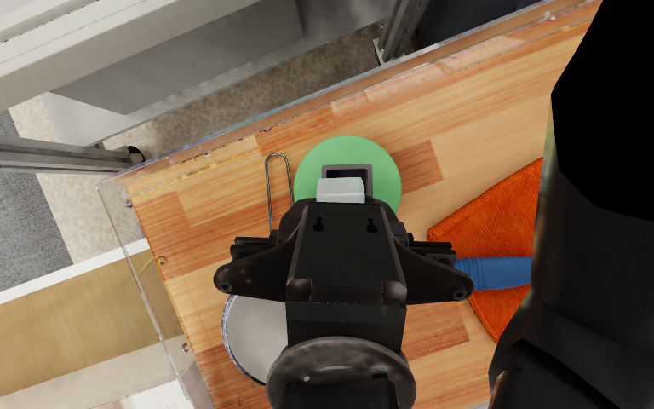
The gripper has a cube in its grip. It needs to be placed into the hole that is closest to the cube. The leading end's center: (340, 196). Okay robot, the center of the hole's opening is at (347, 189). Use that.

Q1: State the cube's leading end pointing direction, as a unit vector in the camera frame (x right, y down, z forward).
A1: [0.03, -0.44, 0.90]
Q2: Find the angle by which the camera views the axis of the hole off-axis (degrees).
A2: 2 deg
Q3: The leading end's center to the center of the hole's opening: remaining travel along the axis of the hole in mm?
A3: Can't tell exactly when looking along the axis: about 11 to 32 mm. A look from the side would settle it.
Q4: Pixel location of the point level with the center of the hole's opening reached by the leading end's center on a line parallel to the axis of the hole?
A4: (340, 195)
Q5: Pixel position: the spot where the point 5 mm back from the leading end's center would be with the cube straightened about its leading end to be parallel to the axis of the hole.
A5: (340, 197)
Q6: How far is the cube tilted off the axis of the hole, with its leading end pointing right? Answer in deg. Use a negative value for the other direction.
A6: 0
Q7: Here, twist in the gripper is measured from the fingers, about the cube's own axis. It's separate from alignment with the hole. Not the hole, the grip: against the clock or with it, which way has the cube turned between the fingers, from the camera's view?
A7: against
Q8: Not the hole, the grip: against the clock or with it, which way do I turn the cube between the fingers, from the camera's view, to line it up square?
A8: with
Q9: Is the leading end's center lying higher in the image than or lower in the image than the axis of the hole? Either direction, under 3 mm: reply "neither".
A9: lower
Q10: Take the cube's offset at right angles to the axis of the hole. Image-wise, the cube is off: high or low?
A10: Low
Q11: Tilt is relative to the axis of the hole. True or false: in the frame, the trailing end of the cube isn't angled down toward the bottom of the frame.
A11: False
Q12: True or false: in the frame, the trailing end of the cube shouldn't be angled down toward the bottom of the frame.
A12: True
